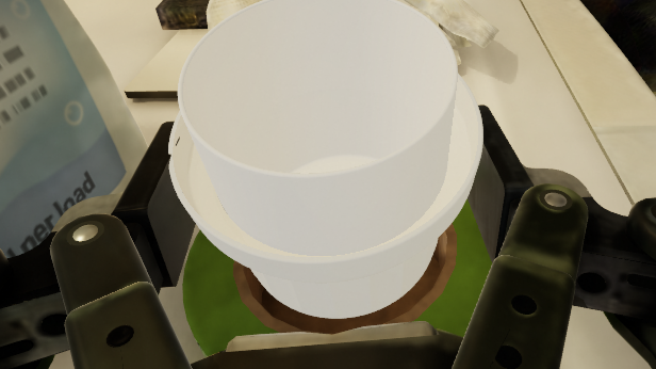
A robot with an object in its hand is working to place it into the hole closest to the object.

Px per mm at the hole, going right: 3.2
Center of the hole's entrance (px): x=345, y=241
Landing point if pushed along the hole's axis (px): x=344, y=241
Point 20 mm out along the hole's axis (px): x=337, y=195
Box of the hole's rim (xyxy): [243, 175, 446, 333]
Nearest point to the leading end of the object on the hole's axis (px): x=343, y=228
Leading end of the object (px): x=342, y=228
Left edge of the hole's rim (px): x=242, y=260

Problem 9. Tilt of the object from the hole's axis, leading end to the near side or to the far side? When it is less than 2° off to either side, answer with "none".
Far side

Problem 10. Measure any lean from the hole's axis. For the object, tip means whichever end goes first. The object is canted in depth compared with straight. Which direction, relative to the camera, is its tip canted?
Away from the camera
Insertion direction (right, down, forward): [0.07, 0.79, 0.61]
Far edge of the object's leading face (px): x=331, y=157
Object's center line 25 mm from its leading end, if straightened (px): x=332, y=166
